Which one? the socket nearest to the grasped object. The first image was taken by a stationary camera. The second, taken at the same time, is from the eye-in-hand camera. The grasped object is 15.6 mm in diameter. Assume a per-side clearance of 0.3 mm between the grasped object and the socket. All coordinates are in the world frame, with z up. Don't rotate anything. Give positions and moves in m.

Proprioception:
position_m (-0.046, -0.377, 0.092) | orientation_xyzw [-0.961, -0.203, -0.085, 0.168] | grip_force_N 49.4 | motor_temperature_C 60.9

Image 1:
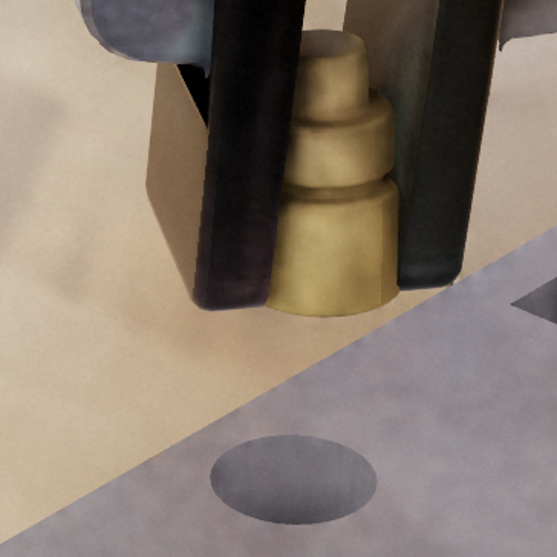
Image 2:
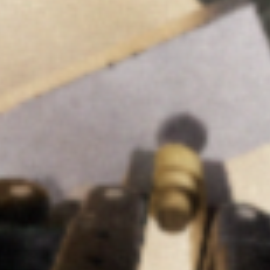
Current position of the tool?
(-0.046, -0.377, 0.092)
